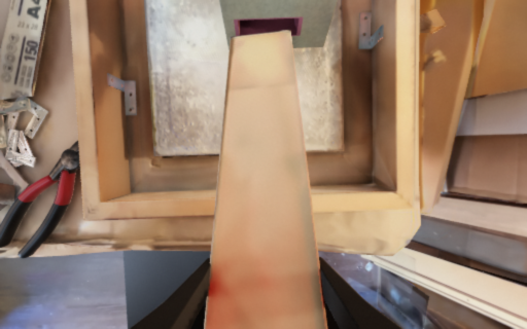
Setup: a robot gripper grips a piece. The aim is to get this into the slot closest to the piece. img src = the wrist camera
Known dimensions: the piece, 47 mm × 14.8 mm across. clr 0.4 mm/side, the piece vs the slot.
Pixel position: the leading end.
(261, 41)

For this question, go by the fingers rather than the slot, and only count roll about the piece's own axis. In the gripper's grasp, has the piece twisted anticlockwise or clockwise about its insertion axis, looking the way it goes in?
Anticlockwise

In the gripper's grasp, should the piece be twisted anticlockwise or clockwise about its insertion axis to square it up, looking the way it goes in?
Clockwise

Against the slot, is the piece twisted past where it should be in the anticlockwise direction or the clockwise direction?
anticlockwise

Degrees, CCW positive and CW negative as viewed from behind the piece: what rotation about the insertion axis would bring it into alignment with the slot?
-5.0°

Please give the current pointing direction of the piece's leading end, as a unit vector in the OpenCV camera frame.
[-0.03, -0.84, 0.54]

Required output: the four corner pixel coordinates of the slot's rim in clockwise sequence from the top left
(237, 20), (299, 18), (296, 34), (239, 36)

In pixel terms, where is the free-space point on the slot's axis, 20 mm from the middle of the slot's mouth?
(269, 47)

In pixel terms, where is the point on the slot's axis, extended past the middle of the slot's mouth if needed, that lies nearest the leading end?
(269, 39)

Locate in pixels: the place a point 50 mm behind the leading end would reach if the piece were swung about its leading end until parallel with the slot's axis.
(263, 95)

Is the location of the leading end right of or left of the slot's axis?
left

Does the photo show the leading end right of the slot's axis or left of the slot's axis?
left

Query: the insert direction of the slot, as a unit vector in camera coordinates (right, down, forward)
[-0.04, -0.95, 0.30]

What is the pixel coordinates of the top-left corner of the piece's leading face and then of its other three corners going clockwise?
(230, 35), (290, 28), (290, 47), (234, 53)

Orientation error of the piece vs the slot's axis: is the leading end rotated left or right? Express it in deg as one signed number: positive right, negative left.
0.0

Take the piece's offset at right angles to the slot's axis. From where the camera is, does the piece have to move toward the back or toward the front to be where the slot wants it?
front

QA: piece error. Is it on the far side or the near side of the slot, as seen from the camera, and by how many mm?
Far side, 1.5 mm

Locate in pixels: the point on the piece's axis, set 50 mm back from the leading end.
(262, 82)

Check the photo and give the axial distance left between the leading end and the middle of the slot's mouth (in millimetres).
12.2 mm

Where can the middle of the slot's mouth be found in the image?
(268, 27)

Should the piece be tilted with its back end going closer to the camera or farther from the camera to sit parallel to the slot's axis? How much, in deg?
farther, 14.9°

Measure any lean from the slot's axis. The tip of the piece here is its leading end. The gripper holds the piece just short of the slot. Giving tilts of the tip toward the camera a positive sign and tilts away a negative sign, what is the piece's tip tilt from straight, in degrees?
-14.9°

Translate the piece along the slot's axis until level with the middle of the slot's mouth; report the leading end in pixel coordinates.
(260, 29)
